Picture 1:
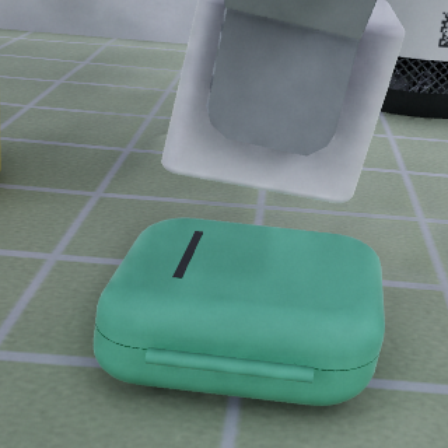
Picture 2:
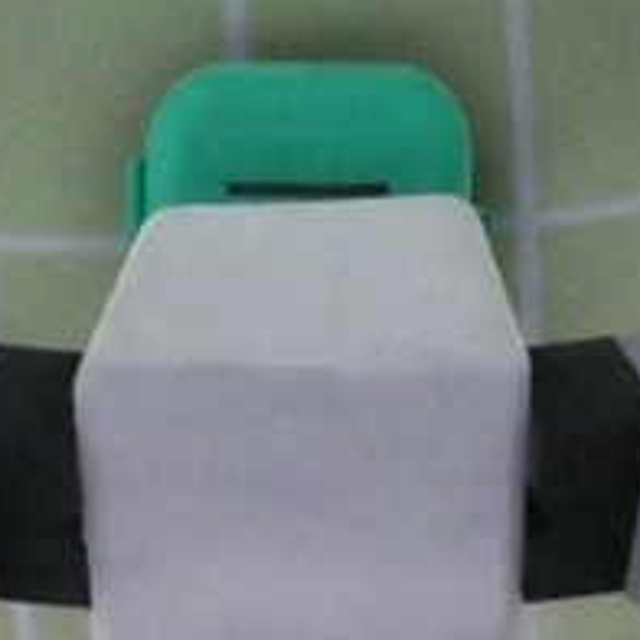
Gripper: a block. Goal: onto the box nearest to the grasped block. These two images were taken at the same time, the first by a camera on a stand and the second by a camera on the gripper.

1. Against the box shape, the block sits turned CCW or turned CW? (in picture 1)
CCW
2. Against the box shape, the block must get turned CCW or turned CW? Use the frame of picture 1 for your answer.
CW
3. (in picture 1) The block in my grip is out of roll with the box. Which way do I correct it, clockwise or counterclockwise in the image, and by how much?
Clockwise, by 2°.
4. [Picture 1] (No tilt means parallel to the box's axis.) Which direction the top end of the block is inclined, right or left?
It is inclined to the right.
